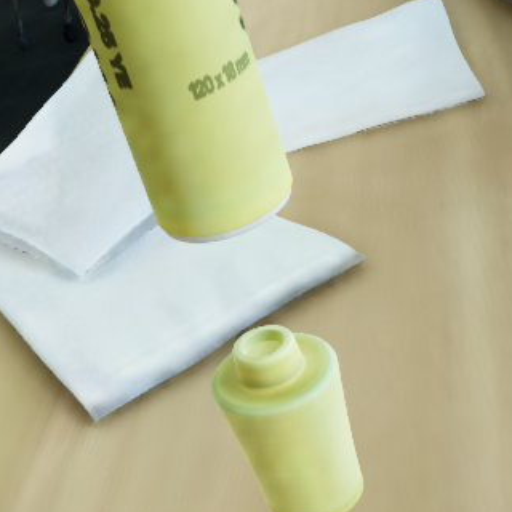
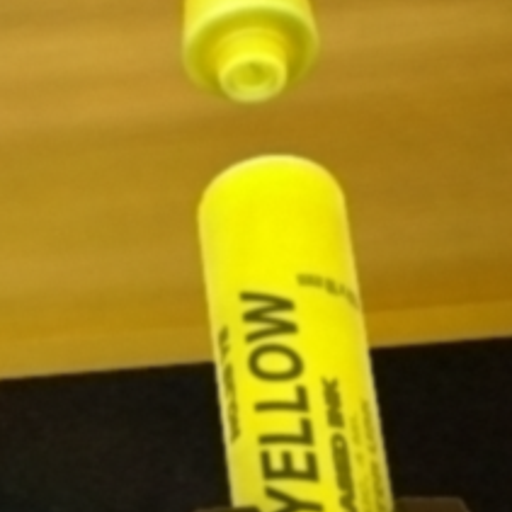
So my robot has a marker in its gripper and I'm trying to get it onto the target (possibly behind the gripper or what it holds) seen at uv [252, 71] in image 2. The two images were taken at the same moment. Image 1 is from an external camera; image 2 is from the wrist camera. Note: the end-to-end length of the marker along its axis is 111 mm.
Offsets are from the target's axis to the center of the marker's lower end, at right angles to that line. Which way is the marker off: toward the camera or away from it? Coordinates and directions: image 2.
Toward the camera, 1.7 mm.
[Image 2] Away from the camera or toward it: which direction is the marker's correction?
Away from the camera.
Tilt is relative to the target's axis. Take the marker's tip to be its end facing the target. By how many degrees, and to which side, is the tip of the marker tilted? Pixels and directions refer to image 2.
2° to the left
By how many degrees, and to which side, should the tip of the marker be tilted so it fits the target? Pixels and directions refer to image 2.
2° to the right
